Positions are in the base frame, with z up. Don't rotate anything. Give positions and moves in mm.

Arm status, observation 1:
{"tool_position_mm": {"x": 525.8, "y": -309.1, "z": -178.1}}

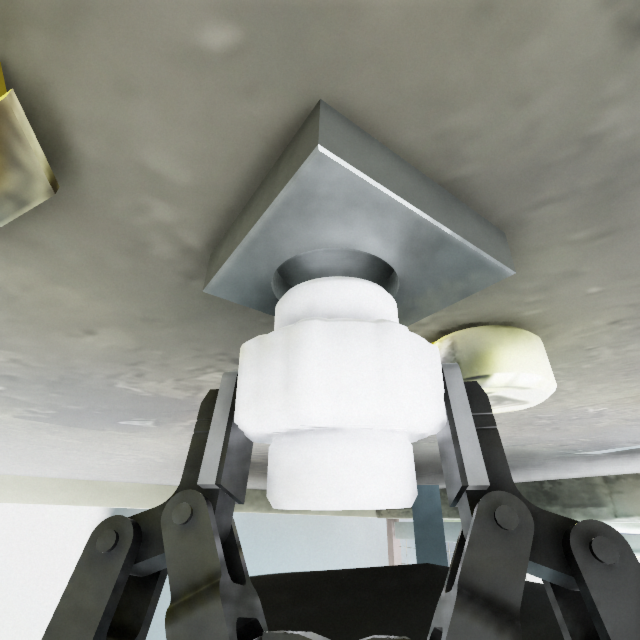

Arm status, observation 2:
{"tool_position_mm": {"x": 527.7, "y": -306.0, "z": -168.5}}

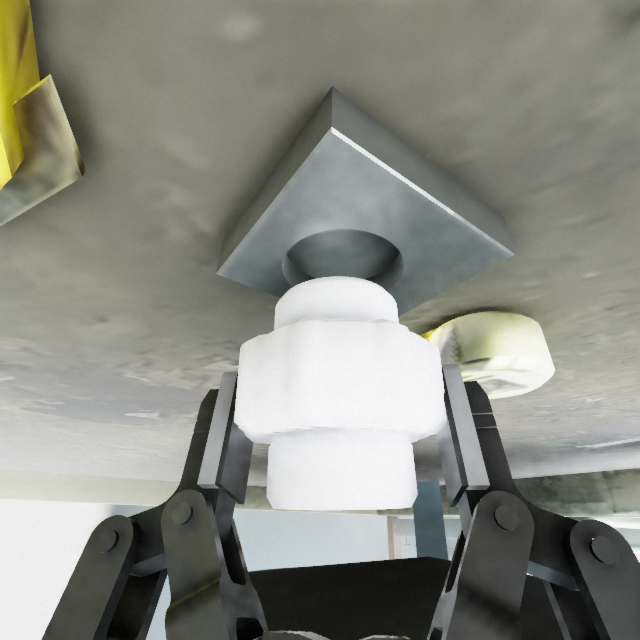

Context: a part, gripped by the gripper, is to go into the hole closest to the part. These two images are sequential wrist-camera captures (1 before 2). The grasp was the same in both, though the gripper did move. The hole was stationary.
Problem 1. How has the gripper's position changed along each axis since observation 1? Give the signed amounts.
{"x": 1.9, "y": 3.1, "z": 9.6}

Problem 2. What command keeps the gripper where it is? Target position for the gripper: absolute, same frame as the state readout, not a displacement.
{"x": 527.7, "y": -306.0, "z": -168.5}
